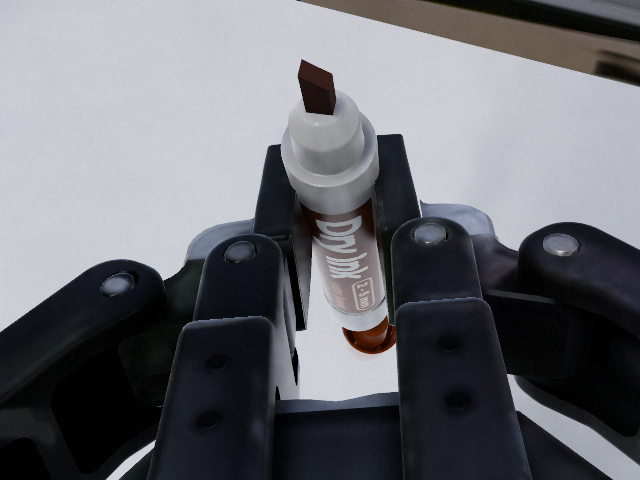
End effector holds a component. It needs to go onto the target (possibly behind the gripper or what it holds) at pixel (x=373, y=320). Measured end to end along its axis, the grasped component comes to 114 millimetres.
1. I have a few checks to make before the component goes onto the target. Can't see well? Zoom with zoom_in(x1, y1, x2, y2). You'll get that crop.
zoom_in(300, 250, 400, 350)
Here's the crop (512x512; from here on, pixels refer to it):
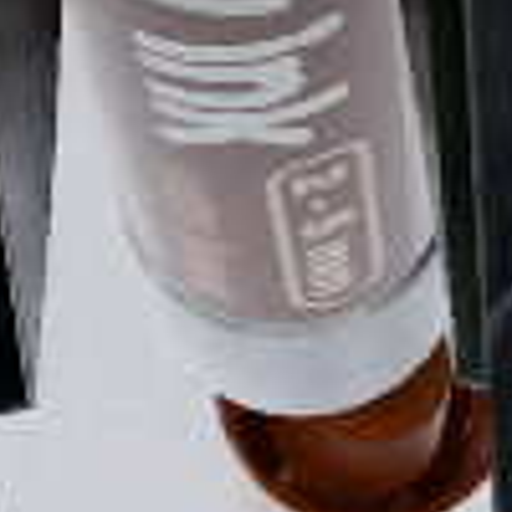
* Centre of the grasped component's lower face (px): (302, 265)
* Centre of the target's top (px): (374, 358)
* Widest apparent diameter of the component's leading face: 315 px
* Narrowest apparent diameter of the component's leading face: 299 px
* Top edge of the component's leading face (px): (300, 116)
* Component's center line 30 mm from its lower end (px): (267, 83)
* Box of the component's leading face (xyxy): [146, 117, 460, 417]
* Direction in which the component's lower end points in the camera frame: [0.11, 0.38, 0.92]
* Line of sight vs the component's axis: 18°
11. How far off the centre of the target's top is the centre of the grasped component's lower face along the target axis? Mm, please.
Hard to tell from nearly end-on: roughly 0 to 11 mm. A look from the side would settle it.
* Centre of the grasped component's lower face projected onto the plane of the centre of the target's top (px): (300, 272)
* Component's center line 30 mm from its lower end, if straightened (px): (337, 117)
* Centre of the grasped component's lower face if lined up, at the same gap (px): (376, 352)
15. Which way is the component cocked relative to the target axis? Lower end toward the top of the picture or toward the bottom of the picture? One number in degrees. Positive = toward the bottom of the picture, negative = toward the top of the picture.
3
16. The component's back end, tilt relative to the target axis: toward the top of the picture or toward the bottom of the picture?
Up
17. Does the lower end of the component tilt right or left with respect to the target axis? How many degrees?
Right, 7°
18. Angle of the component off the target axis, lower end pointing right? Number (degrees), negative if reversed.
7
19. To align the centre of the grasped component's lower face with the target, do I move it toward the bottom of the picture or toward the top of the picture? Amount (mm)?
Down, 5.0 mm
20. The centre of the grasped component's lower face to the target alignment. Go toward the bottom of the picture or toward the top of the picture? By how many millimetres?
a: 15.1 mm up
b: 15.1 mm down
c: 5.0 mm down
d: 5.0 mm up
c
